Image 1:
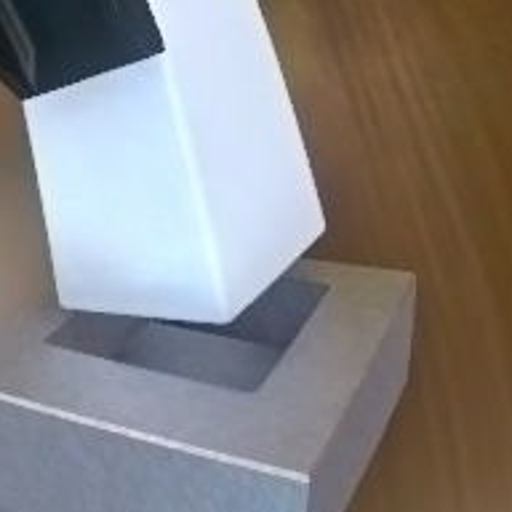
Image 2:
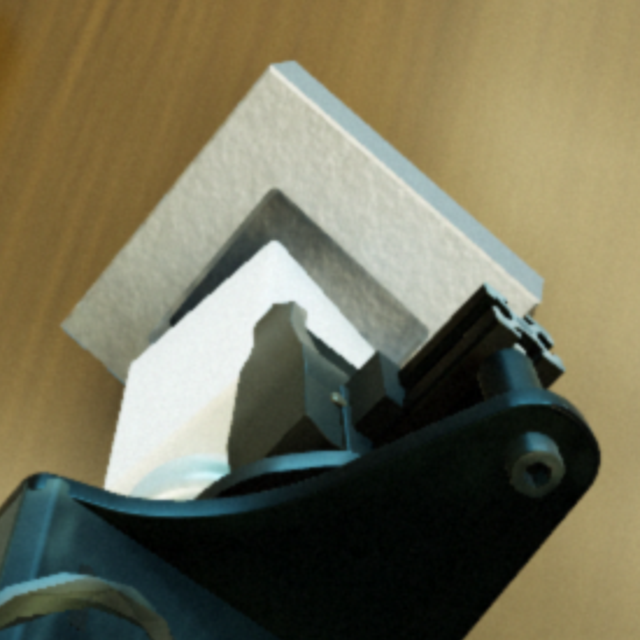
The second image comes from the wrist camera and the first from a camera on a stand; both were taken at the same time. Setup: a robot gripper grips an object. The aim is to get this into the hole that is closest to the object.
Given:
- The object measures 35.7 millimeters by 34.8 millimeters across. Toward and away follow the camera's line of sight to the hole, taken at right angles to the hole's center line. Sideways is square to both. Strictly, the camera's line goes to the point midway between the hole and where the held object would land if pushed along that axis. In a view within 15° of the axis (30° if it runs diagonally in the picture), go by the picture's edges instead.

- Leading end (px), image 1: [196, 271]
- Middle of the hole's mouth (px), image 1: [193, 314]
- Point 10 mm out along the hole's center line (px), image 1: [192, 256]
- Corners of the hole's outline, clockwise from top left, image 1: [36, 344], [146, 256], [333, 282], [255, 394]
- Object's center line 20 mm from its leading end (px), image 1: [169, 156]
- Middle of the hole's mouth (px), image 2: [284, 335]
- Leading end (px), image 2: [266, 376]
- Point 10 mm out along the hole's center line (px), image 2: [272, 349]
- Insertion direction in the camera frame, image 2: [0.23, -0.21, 0.95]
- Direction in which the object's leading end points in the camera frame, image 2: [0.08, -0.30, 0.95]
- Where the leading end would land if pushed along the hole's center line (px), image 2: [272, 369]
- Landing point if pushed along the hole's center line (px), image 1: [196, 296]
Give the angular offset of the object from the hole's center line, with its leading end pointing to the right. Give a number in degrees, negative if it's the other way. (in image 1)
+10.2
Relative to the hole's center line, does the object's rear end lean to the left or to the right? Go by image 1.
Left
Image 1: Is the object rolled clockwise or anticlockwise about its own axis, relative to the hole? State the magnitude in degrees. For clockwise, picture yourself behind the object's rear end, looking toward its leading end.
8.3° clockwise
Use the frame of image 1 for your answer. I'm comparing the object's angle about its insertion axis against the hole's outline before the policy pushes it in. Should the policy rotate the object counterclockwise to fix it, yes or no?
Yes.
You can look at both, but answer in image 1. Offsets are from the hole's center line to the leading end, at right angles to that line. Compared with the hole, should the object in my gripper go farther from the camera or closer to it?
It should go closer to the camera.
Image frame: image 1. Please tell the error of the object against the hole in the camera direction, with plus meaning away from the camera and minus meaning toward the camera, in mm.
+7 mm
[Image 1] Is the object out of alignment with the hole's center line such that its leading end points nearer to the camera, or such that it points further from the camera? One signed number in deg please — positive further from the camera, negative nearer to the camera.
-2.9
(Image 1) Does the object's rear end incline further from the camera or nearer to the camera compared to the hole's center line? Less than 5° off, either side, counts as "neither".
neither
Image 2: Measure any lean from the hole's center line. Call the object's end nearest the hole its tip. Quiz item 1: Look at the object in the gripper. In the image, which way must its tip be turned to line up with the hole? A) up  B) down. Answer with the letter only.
B
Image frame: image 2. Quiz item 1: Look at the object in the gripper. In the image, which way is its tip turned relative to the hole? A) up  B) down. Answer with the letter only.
A
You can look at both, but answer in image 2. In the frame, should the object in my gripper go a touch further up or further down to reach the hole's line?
up
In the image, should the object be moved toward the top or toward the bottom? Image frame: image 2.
Top
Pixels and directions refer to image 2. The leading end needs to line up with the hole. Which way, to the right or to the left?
Right
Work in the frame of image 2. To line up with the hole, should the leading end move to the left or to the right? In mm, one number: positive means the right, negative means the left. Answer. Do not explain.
+2
